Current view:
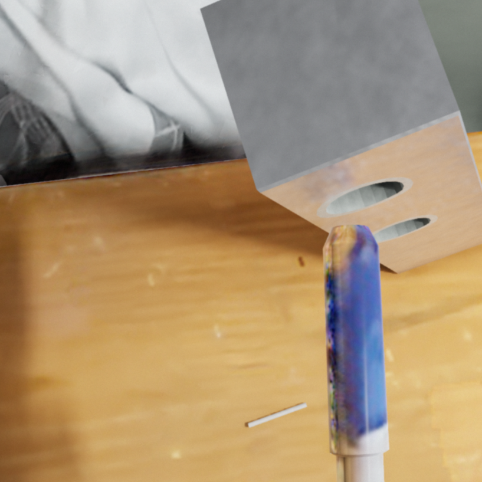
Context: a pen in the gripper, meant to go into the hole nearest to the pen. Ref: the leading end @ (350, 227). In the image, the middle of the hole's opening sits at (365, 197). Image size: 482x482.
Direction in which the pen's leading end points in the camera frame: [-0.04, -0.99, 0.12]
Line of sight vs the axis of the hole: 76°
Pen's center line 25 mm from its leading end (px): (354, 345)
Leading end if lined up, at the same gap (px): (372, 219)
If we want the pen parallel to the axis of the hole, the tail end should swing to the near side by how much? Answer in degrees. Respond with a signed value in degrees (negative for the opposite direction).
4
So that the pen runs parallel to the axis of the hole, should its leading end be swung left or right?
Left
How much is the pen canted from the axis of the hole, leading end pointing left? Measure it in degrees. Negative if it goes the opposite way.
-16
